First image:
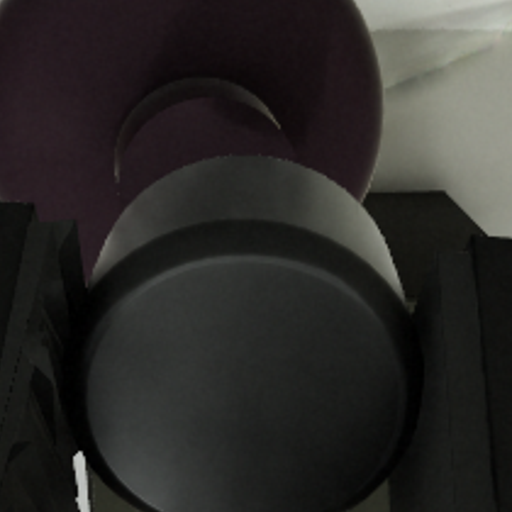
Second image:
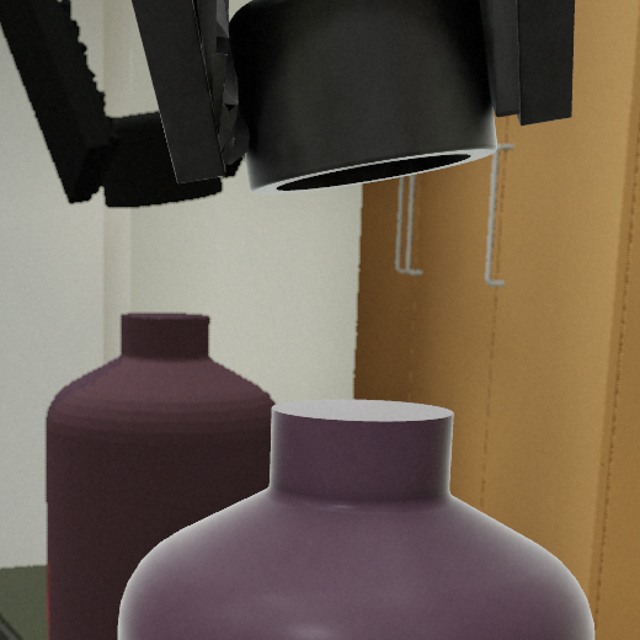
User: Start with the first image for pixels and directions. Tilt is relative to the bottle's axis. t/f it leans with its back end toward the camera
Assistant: true
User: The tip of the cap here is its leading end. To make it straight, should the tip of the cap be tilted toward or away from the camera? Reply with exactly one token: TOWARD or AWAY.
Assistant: TOWARD
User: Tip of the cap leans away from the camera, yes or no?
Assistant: Yes
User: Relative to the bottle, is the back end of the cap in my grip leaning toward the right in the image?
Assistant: No
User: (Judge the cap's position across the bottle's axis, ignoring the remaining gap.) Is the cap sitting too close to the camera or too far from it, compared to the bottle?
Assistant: Too far
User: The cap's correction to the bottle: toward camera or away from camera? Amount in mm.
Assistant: Toward camera, 1 mm.
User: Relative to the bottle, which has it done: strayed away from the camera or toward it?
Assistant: away
